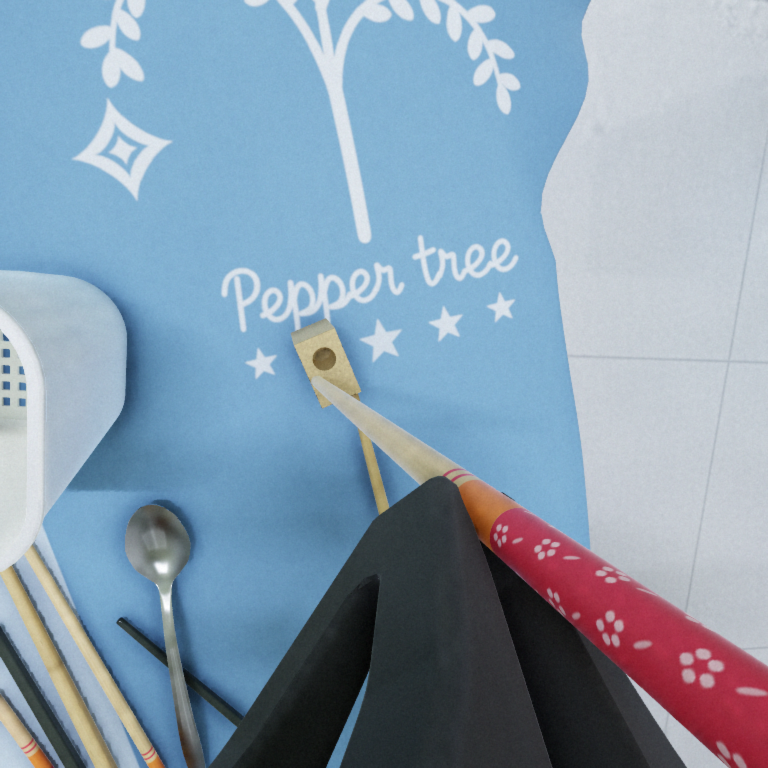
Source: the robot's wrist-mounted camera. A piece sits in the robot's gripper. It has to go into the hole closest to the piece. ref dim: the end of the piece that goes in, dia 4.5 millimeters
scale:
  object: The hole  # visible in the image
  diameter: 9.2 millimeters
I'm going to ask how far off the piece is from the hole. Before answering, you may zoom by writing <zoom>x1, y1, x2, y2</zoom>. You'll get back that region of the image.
<zoom>250, 310, 350, 410</zoom>
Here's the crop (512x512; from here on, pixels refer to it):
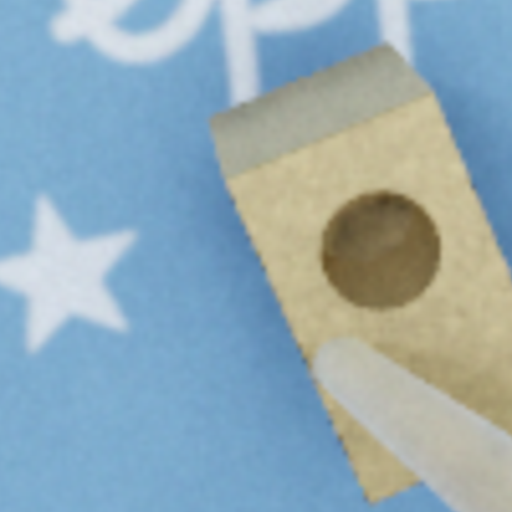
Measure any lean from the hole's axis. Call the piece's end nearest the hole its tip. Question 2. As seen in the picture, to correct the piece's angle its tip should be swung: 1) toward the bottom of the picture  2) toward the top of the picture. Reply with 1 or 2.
2
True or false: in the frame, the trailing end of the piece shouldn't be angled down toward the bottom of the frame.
False
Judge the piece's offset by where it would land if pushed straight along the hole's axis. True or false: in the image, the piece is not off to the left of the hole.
False
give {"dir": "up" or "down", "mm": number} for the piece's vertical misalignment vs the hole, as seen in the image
{"dir": "down", "mm": 6.1}
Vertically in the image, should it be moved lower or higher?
Higher
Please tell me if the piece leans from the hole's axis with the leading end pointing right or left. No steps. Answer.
left
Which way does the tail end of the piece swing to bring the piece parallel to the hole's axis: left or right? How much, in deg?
left, 3.4 deg
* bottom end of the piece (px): [342, 364]
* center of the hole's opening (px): [380, 251]
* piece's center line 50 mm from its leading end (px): [457, 453]
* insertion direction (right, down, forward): [-0.18, -0.20, 0.96]
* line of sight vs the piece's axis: 9.4 deg
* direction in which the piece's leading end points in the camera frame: [-0.24, -0.11, 0.97]
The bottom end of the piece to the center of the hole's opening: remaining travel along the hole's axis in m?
Unclear when looking along the axis: roughly 0.0040 to 0.0280 m. A side view would settle it.
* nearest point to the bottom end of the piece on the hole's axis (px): [396, 280]
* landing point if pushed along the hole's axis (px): [329, 331]
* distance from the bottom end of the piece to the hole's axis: 0.0073 m
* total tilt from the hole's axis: 6.5 deg
